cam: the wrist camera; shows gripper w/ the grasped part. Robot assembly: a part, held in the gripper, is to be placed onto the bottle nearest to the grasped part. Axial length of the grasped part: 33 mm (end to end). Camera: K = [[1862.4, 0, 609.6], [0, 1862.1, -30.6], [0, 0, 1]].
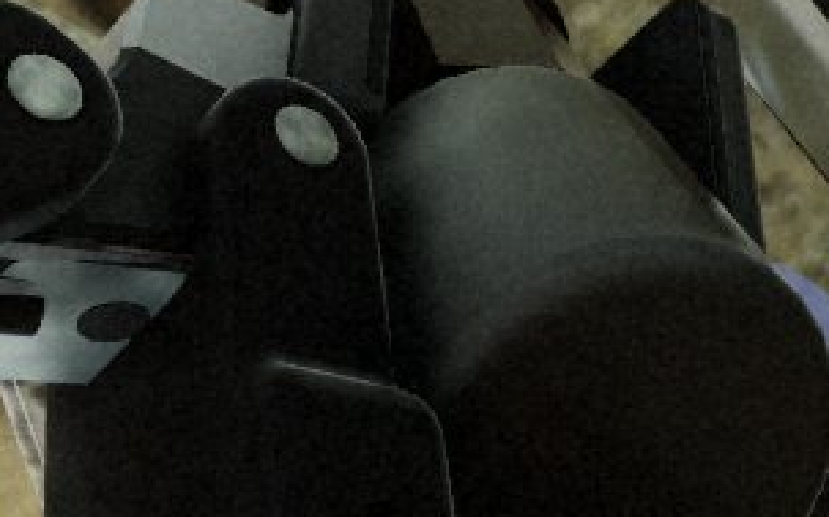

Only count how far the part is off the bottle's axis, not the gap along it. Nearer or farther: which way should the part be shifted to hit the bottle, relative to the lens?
Nearer
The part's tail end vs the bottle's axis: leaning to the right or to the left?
right
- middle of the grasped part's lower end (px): (493, 239)
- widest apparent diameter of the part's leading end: 387 px
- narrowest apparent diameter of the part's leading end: 330 px
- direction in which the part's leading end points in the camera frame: [-0.32, -0.31, 0.89]
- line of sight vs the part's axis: 31°
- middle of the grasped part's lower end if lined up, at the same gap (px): (488, 212)
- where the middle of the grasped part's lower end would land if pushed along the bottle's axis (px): (488, 228)
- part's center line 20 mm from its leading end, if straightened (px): (549, 374)
